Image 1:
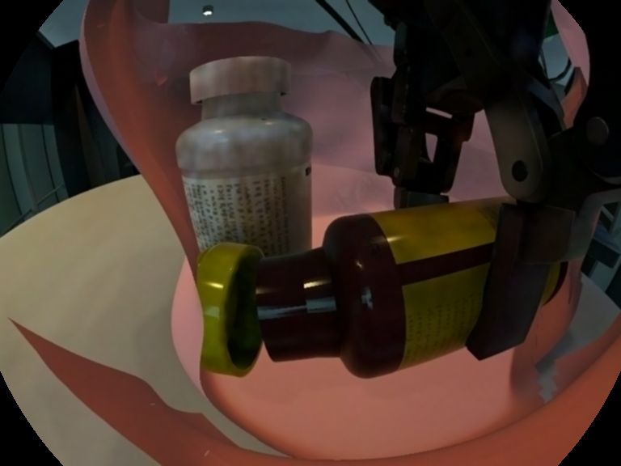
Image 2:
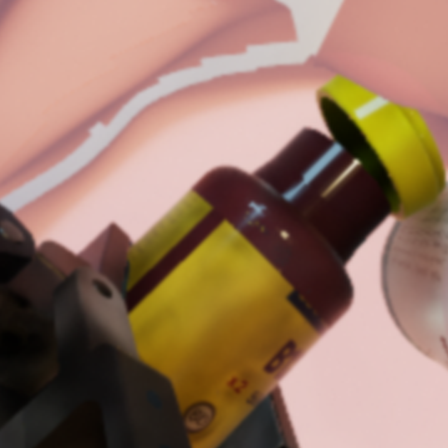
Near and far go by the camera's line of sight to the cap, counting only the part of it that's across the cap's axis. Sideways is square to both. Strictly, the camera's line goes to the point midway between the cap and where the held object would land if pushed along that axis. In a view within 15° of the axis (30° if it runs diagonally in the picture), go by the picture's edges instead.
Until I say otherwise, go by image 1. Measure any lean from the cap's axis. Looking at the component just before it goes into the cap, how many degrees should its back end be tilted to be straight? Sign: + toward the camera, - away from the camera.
+3°
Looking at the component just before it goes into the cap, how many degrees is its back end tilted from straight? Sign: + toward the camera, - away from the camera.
-3°
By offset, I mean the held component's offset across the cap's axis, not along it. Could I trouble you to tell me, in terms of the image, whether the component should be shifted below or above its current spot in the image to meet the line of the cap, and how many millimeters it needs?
Below, 1.2 mm
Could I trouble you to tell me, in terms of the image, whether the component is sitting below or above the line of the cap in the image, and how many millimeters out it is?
Above, 1.2 mm
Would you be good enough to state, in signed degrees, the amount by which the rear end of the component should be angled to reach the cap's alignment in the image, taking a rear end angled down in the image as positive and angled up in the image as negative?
+13°
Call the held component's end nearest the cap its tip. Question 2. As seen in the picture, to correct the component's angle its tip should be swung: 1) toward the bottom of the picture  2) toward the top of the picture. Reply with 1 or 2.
2
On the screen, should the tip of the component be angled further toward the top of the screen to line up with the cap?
Yes
